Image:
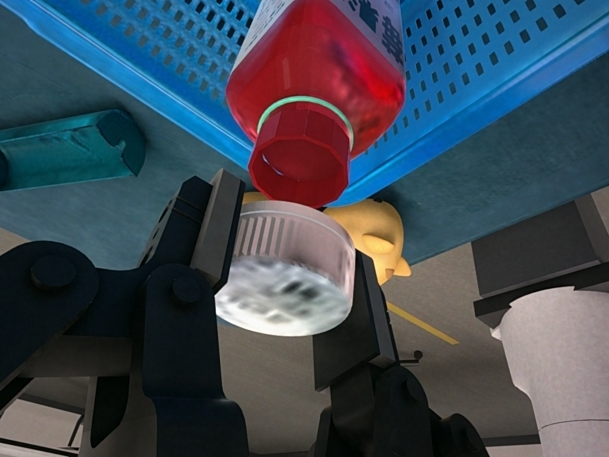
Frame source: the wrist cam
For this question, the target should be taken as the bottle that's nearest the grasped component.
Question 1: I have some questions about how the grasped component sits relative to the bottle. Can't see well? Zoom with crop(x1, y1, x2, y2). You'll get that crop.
crop(120, 40, 470, 390)
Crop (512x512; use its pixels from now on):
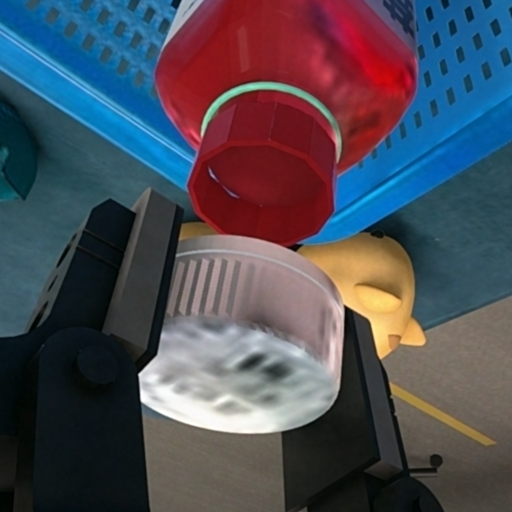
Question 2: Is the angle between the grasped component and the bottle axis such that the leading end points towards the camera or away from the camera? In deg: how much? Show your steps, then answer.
If it were straight, the grasped component would be seen about 56° from end-on
It's seen about 54° from end-on
Its tail end leans 56 - 54 = 2° towards the camera, so its leading end points away from the camera
Answer: away, 2 deg
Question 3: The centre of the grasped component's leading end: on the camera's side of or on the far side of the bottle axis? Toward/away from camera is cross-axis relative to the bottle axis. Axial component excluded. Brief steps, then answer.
Leading end at (238, 308), bottle at (260, 198)
Gap along the axis ≈ 33.1 mm
Pushed straight on, it lands at (261, 187)
Its miss has a component of 10.6 px towards the camera
Scale that way ≈ 3.17 px/mm
Offset = 10.6 / 3.17 = 3.3 mm
Answer: camera's side
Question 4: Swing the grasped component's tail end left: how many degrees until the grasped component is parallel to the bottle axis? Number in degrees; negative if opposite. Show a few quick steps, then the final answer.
Leading end at (238, 308)
10 mm back along its center line: (230, 353)
If it were straight, that would be at (229, 353)
The difference has a component of 0.6 px right
At about 5.59 px/mm, that's 0.6 / 5.59 = 0.1 mm
Its tail end leans asin(0.1 / 10) = 1° that way, so its leading end points left
Answer: 1
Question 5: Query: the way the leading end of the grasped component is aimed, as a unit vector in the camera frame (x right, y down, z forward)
[0.11, -0.77, 0.63]
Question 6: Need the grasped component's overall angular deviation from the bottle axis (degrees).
2 deg
